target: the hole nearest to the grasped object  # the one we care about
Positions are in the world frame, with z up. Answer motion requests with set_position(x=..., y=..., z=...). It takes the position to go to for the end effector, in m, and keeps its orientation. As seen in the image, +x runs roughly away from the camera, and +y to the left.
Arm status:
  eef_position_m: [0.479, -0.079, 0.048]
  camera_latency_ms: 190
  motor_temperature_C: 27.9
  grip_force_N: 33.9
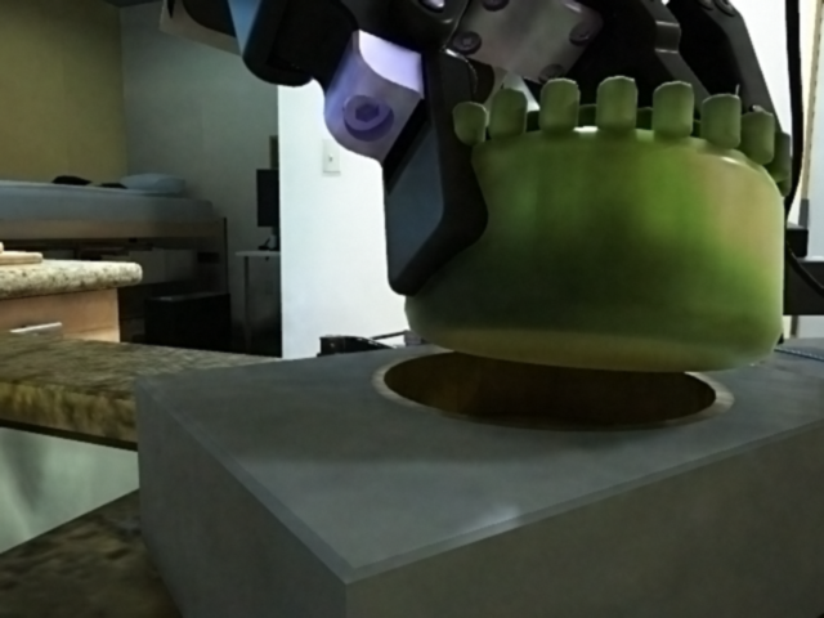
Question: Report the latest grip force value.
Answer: 33.9 N
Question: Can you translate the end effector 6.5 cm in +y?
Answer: set_position(x=0.479, y=-0.014, z=0.048)
